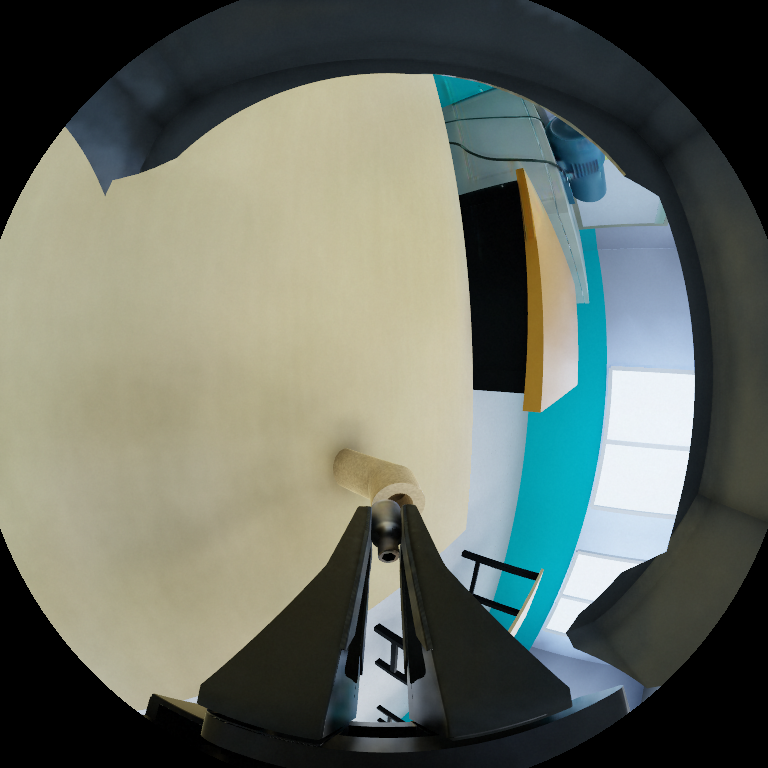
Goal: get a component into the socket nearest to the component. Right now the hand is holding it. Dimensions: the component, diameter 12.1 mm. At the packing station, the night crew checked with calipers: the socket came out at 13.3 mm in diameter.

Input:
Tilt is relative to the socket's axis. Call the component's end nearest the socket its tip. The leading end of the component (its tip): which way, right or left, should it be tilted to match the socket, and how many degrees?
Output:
Left, 5°

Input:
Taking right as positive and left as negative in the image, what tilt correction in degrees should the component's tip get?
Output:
-5°

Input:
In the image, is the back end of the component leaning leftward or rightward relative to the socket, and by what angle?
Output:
Leftward, 5°

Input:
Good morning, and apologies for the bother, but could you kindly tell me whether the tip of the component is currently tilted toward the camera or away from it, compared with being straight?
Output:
Toward

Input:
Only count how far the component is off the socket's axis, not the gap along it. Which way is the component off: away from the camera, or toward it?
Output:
toward

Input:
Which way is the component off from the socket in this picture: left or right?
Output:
left

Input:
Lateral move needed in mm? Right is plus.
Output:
5.9 mm

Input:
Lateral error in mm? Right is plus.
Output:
-5.9 mm
